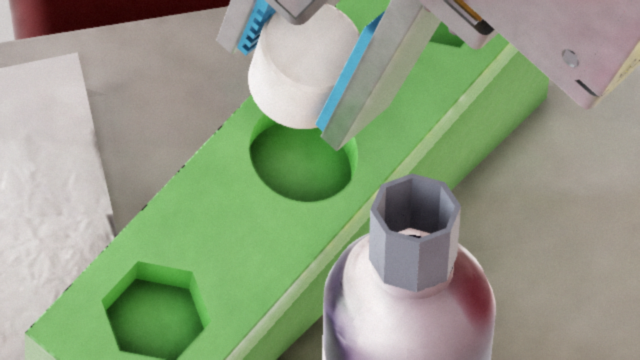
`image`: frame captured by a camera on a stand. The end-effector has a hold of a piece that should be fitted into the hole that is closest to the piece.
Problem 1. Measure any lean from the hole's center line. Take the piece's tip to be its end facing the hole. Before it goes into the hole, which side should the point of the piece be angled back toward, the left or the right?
It should be angled back toward the right.
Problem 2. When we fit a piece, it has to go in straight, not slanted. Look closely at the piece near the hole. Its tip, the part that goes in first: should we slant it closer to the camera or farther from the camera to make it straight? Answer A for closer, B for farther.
B
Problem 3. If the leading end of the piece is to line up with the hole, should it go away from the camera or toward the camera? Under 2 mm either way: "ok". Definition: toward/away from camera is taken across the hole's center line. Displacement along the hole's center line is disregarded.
toward
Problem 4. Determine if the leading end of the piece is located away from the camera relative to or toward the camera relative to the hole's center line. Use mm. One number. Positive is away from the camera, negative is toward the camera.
+4
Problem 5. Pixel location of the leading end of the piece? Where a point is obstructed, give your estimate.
(298, 83)
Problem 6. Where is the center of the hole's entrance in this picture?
(303, 151)
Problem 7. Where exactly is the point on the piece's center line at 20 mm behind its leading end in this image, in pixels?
(310, 49)
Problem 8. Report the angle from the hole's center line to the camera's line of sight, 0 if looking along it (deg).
24°
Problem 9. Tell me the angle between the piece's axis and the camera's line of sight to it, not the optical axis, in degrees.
28°
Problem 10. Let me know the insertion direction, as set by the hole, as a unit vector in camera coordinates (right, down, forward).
[-0.12, 0.38, 0.92]
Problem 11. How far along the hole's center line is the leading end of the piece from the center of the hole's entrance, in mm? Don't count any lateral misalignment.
32 mm
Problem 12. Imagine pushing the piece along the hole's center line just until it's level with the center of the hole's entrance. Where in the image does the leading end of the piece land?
(285, 131)
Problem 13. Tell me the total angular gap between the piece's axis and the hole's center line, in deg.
3°
